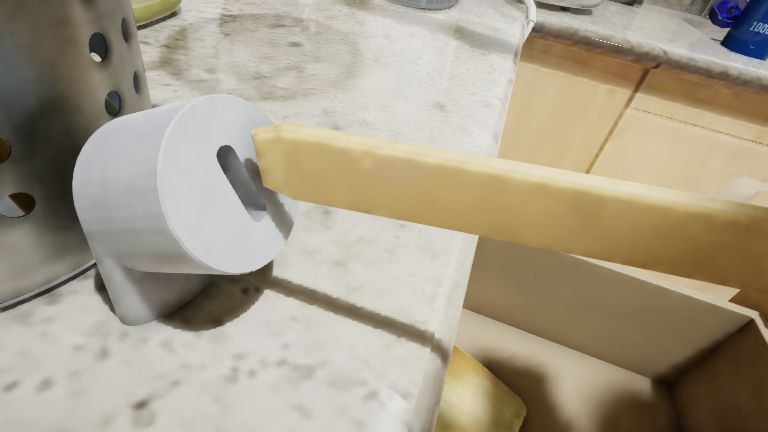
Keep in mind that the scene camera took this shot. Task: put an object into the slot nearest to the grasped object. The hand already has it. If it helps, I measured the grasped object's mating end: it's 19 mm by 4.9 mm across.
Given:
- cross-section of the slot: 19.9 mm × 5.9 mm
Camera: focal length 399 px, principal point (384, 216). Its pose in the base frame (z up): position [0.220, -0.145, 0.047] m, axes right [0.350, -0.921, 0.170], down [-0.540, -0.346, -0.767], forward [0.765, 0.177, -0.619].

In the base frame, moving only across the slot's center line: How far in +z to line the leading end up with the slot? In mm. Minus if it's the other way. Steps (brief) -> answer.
Move down in the image ≈ 5.7 mm, along [-0.38, -0.42, -0.83]
Move away from the camera ≈ -1.5 mm, along [0.93, -0.17, -0.33]
z: 5.7 × -0.83 + -1.5 × -0.33 = -4.2 mm
Answer: -4.2
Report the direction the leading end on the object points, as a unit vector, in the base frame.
[-0.02, 0.99, -0.17]
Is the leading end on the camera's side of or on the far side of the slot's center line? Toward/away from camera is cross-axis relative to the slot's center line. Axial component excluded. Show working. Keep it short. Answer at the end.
Leading end at (258, 157), slot at (243, 185)
Gap along the axis ≈ 4.7 mm
Pushed straight in, it lands at (243, 159)
Its miss has a component of 4.8 px away from the camera
Scale that way ≈ 3.24 px/mm
Offset = 4.8 / 3.24 = 1.5 mm
Answer: Far side
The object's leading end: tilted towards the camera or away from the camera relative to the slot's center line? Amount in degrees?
Towards, 8°
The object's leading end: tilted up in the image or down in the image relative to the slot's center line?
Up
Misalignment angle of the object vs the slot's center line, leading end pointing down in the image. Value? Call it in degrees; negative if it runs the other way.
-16
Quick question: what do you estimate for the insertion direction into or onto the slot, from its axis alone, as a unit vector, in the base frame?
[0.00, 0.89, -0.46]
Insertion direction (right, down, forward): [-0.90, 0.04, 0.44]
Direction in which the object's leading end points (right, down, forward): [-0.94, -0.20, 0.26]
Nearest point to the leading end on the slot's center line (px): (258, 183)
